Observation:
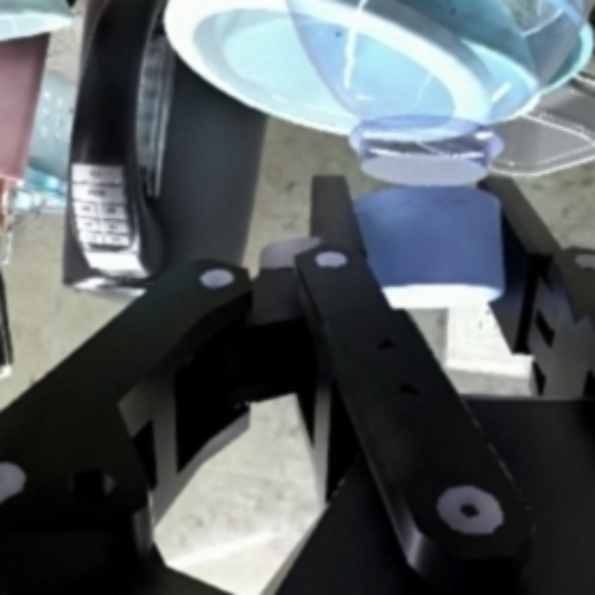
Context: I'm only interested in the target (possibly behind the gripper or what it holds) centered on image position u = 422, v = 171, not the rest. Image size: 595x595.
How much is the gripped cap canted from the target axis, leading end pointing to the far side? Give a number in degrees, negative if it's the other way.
3

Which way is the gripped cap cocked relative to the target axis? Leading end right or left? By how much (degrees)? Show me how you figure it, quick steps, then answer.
Leading end at x=422, y=206
10 mm back along its center line: x=424, y=255
If it were straight, that would be at x=419, y=255
The difference has a component of 5.4 px right
At about 5.11 px/mm, that's 5.4 / 5.11 = 1.1 mm
Its rear end leans asin(1.1 / 10) = 6° that way, so its leading end points left
Final answer: Left, 6°

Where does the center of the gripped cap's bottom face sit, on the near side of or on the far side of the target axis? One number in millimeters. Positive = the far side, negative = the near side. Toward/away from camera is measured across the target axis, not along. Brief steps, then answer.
Leading end at x=422, y=206, target at x=422, y=171
Gap along the axis ≈ 6.4 mm
Pushed straight on, it lands at x=424, y=175
Its miss has a component of 4.6 px to the far side
Scale that way ≈ 1.28 px/mm
Offset = 4.6 / 1.28 = 3.6 mm
Final answer: 3.6

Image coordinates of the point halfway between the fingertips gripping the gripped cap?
x=406, y=215

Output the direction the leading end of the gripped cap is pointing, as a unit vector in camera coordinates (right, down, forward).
[0.00, -0.96, 0.29]
